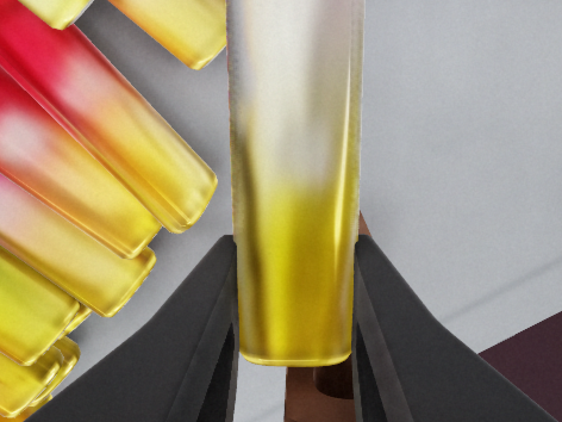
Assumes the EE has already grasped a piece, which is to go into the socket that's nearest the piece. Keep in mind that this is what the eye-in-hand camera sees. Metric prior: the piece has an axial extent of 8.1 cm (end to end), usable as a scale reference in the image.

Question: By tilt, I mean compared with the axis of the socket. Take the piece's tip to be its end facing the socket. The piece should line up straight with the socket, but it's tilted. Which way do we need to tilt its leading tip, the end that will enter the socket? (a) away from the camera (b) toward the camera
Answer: a
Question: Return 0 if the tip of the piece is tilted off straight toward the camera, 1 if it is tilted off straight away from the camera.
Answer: 0
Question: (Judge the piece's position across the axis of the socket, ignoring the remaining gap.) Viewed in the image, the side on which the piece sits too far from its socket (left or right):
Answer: Left
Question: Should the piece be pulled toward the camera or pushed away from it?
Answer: pushed
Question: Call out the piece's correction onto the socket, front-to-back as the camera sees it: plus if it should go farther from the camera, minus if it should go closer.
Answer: +0.7 mm
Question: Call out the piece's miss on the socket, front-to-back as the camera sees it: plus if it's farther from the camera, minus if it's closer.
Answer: -0.7 mm
